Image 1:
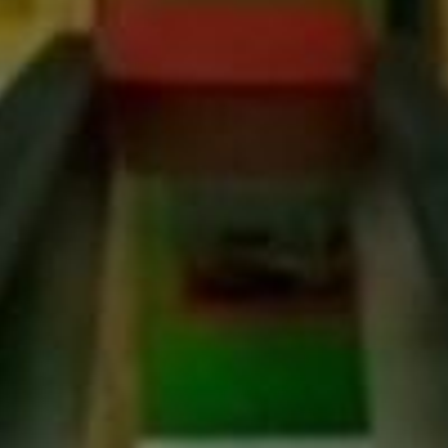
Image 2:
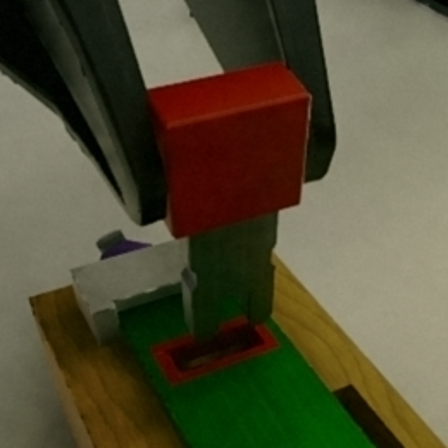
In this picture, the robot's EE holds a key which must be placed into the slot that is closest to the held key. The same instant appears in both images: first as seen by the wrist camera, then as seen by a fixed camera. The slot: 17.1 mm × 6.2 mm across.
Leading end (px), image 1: [245, 247]
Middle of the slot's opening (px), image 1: [270, 269]
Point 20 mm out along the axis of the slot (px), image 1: [265, 238]
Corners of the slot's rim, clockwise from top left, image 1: [191, 241], [348, 238], [350, 298], [191, 301]
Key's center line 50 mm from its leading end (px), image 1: [234, 40]
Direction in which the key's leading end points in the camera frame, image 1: [0.03, 0.51, 0.86]
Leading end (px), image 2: [229, 330]
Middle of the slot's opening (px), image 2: [215, 347]
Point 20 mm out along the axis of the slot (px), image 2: [207, 264]
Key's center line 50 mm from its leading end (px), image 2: [227, 104]
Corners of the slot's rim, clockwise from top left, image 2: [167, 351], [248, 323], [262, 342], [179, 372]
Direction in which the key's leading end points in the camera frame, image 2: [-0.09, 0.62, 0.78]
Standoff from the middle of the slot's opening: 4.6 mm
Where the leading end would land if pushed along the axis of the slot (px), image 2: [230, 348]
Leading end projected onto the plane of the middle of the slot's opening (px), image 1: [247, 254]
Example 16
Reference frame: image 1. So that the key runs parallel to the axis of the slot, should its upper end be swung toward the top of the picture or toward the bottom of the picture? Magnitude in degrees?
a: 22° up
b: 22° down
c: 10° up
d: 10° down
d
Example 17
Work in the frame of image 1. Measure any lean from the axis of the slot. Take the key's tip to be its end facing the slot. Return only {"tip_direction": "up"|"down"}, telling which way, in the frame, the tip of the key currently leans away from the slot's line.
{"tip_direction": "down"}
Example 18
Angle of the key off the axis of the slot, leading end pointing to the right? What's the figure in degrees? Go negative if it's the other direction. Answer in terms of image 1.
-1
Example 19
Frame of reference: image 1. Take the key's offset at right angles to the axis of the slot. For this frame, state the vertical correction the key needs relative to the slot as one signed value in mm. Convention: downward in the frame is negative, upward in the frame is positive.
-1.7 mm
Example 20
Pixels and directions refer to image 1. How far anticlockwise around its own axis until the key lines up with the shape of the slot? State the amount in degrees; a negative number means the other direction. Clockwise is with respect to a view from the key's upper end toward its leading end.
+2
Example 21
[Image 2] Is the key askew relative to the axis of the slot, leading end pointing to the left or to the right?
Left
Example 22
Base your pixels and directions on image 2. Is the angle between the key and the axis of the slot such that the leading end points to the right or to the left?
Left
